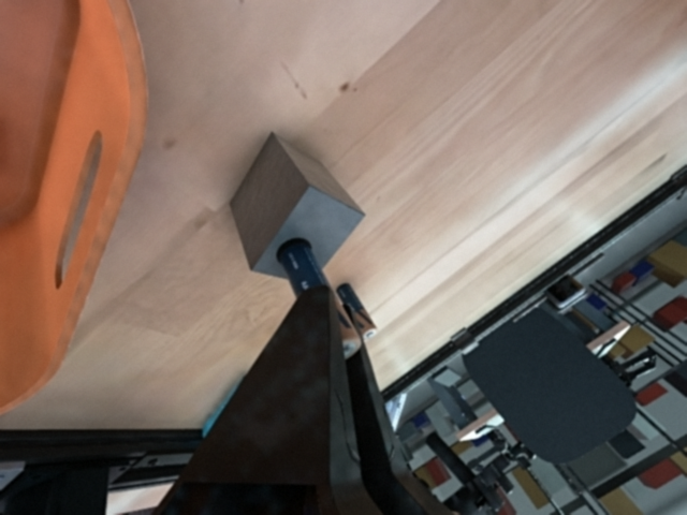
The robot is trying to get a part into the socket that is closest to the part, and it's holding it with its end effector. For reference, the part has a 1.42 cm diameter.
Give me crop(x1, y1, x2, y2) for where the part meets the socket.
crop(230, 200, 340, 310)
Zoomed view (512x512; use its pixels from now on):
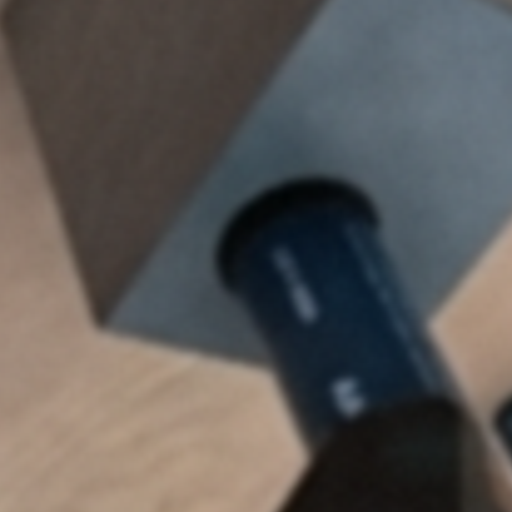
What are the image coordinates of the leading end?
(306, 261)
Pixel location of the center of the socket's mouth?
(299, 245)
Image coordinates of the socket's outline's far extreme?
(325, 298)
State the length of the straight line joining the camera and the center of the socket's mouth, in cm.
12.9 cm
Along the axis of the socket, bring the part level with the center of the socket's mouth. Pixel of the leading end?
(304, 257)
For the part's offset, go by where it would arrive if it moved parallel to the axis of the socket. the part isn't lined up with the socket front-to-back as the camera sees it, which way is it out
back, away from the camera
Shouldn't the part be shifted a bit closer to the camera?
Yes
